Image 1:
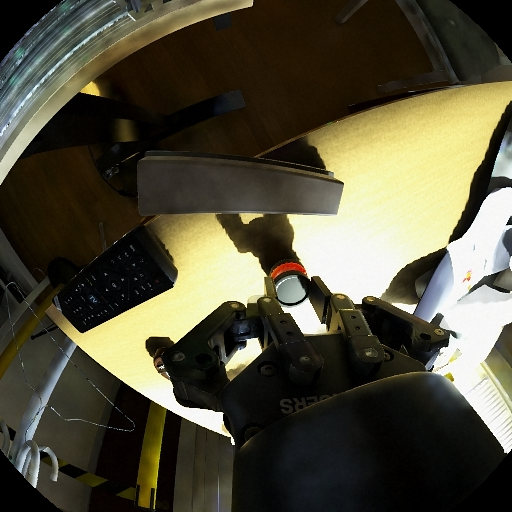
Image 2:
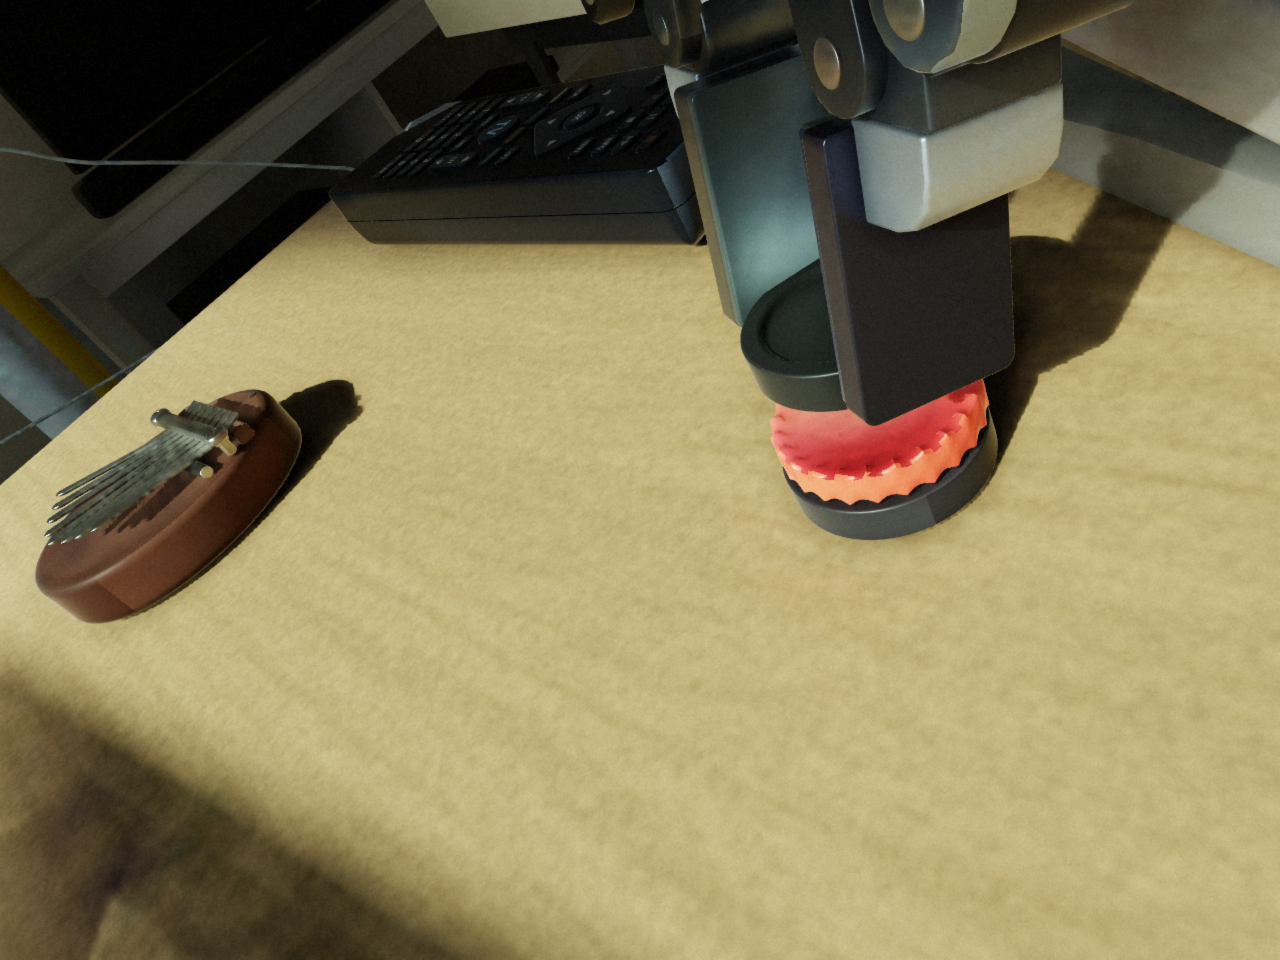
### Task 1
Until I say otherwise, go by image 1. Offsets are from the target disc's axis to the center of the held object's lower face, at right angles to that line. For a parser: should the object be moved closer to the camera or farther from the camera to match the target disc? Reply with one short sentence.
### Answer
It should be moved farther from the camera.

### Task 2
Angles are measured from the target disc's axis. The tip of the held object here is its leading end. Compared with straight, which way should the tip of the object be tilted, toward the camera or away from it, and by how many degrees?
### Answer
Toward the camera, 2°
